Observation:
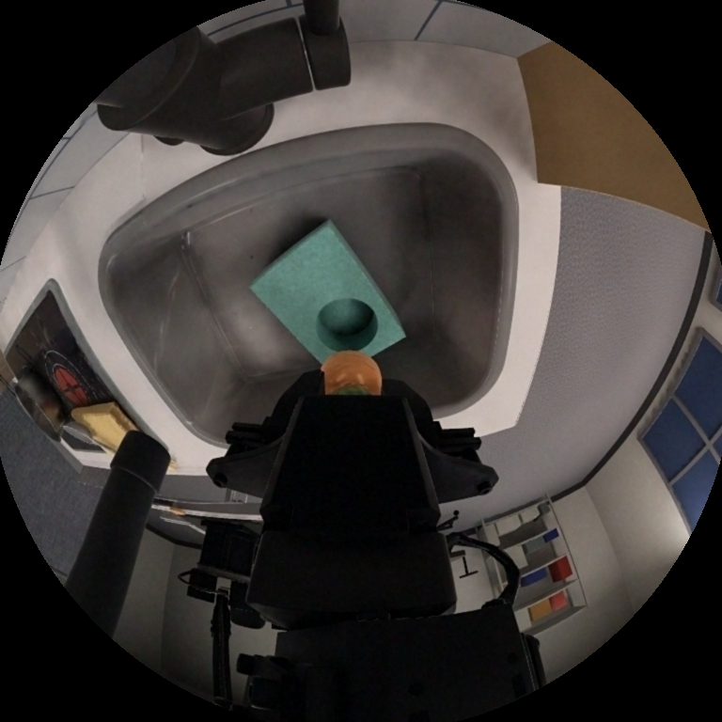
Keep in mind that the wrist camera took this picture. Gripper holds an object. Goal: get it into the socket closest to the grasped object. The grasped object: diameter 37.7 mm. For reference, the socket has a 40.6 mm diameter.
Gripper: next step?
Tilt the object's back end 9.2 deg away from the camera, pivoting on its leading end. Shift the object 22 mm towards the camera. Then guide it straight in.
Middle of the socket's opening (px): [346, 326]
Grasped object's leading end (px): [349, 377]
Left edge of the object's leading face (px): [319, 379]
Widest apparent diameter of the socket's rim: 62 px
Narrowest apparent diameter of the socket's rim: 54 px
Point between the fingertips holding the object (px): [352, 393]
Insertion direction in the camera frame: [-0.08, -0.59, 0.80]
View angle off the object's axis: 30.9 deg
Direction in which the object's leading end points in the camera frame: [-0.07, -0.46, 0.89]
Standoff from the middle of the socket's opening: 25 mm
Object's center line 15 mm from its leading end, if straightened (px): [350, 394]
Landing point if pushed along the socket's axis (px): [348, 354]
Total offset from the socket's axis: 22 mm
